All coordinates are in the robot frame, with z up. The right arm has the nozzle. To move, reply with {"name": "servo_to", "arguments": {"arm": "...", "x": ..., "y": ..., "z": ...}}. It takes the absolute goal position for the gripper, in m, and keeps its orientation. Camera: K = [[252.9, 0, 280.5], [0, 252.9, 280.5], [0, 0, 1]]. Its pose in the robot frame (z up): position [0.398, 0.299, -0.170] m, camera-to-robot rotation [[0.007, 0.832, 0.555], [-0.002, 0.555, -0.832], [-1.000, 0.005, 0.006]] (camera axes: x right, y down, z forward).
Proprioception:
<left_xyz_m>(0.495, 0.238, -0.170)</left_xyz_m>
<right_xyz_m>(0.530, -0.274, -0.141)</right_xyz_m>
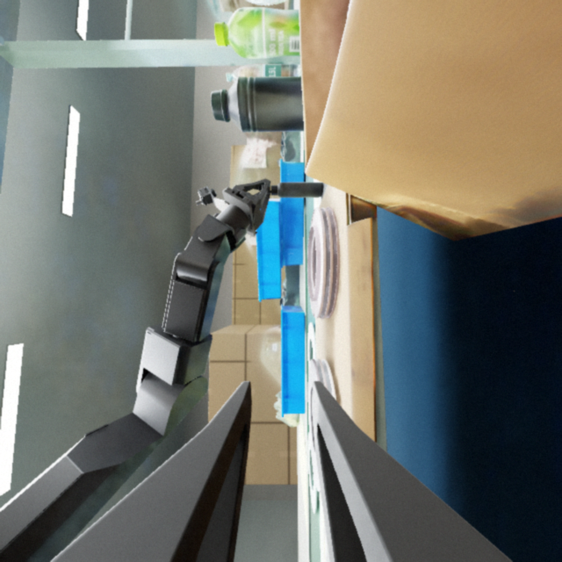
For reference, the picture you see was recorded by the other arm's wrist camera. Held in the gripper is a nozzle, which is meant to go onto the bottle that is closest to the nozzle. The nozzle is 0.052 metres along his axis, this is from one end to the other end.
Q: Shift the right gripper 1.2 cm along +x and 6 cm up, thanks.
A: {"name": "servo_to", "arguments": {"arm": "right", "x": 0.542, "y": -0.274, "z": -0.081}}
